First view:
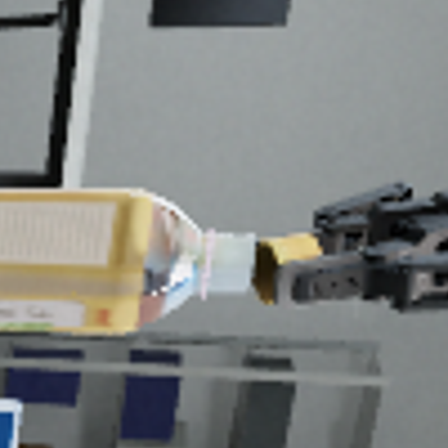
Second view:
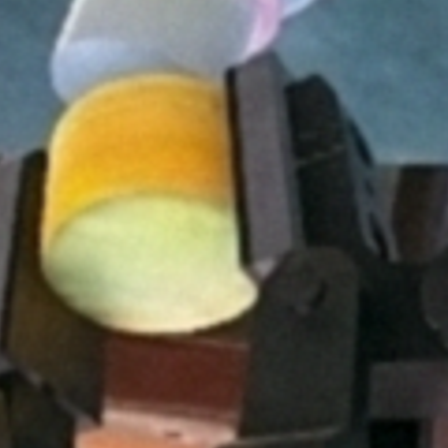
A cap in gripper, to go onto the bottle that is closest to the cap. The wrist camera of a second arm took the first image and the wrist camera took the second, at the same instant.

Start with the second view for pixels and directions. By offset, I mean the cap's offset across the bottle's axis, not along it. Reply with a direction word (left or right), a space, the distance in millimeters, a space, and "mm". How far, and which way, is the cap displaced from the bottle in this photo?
right 6 mm

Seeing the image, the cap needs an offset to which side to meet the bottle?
The left

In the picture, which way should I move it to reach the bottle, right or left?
left

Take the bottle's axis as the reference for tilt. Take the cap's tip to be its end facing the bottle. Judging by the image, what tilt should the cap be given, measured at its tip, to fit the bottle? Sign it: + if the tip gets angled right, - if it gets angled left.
12.6°

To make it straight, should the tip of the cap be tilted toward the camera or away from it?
The tip should be tilted 17.9° toward the camera.
